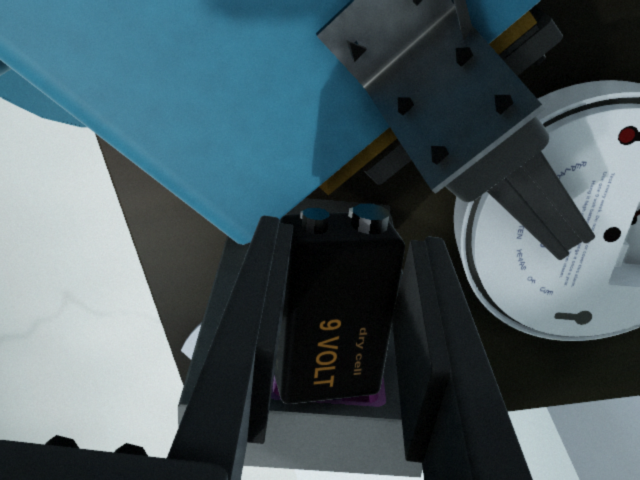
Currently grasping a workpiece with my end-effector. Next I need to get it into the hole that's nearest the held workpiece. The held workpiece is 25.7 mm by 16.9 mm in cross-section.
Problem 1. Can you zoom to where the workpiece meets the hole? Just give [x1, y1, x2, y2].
[110, 120, 470, 480]
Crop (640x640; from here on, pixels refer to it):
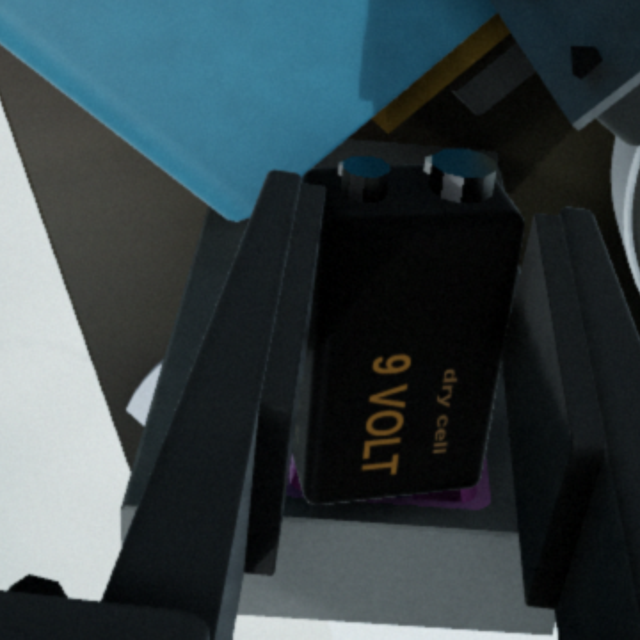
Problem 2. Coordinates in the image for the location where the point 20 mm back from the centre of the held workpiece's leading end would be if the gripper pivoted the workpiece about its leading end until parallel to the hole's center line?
(393, 349)
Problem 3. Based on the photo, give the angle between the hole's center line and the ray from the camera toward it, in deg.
49.0°
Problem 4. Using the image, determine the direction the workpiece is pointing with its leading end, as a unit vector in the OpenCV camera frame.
[-0.09, 0.87, 0.48]
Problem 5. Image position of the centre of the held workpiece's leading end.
(380, 461)
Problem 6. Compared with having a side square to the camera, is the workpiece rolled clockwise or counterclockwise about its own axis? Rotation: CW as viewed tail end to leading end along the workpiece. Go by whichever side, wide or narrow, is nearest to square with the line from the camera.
counterclockwise
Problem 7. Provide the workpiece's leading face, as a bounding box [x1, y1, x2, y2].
[283, 416, 482, 513]
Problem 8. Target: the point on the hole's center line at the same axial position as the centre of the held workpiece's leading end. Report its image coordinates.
(383, 450)
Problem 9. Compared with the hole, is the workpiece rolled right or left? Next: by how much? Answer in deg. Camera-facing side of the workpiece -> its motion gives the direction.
right, 14.7°
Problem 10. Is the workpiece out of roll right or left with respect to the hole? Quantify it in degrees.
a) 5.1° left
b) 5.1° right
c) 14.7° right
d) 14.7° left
c
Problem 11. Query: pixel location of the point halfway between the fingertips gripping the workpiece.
(417, 272)
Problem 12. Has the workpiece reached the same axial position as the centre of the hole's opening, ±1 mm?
yes
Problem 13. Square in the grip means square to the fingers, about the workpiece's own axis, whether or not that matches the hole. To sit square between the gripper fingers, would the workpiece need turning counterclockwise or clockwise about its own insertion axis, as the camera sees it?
Clockwise
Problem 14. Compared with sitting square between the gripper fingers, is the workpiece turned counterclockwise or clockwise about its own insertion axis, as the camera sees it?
Counterclockwise
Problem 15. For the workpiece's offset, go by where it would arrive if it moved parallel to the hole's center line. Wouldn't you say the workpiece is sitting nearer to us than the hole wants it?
Yes
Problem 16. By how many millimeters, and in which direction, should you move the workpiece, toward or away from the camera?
2 mm away from the camera
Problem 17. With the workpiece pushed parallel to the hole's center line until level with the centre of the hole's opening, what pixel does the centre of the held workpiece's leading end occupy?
(380, 464)
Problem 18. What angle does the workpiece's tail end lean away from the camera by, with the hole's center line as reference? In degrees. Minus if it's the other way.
+0.1
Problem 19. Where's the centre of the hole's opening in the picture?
(383, 453)
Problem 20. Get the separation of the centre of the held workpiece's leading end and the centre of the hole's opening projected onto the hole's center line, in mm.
1 mm
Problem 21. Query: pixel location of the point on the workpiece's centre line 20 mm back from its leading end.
(394, 349)
